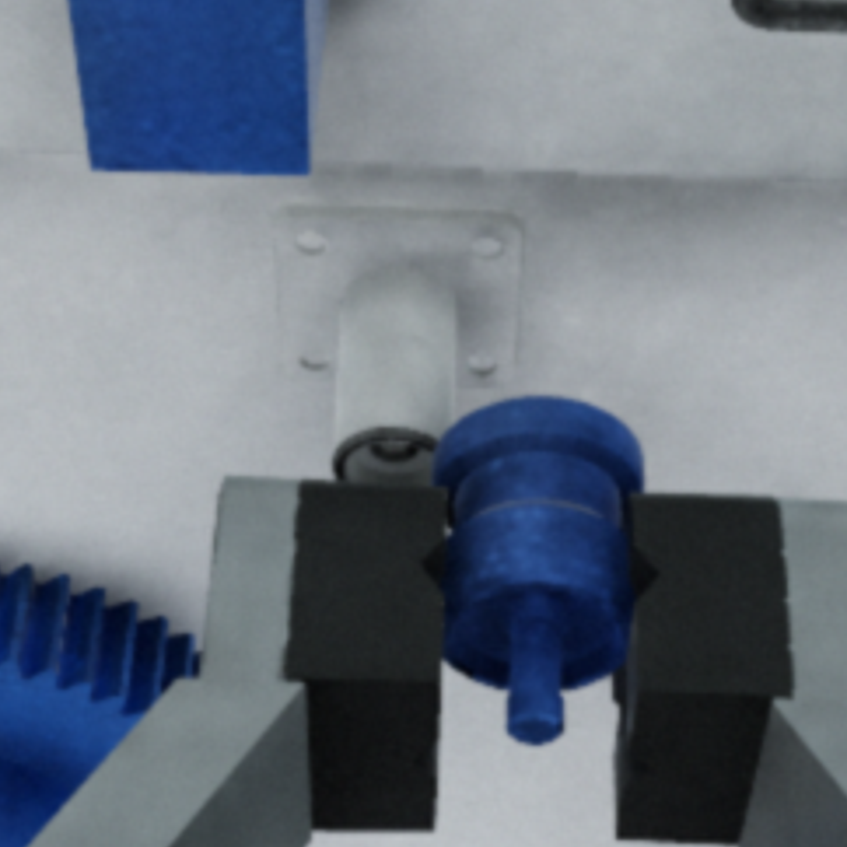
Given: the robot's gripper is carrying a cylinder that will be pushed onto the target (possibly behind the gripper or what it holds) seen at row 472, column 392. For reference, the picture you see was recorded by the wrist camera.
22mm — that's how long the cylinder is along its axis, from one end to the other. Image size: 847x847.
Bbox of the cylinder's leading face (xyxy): [431, 390, 643, 523]
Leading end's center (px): (537, 459)
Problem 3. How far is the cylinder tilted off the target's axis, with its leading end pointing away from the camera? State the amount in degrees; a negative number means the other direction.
0
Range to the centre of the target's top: 16.6 cm
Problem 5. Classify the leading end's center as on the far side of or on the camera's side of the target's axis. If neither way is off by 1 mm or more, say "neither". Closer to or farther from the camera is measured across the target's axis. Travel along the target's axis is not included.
Camera's side
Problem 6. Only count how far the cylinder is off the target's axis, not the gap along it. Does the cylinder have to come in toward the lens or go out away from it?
out
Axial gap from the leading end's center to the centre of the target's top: 0 mm
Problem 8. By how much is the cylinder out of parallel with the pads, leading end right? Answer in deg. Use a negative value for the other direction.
0
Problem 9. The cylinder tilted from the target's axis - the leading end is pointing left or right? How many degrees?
0°
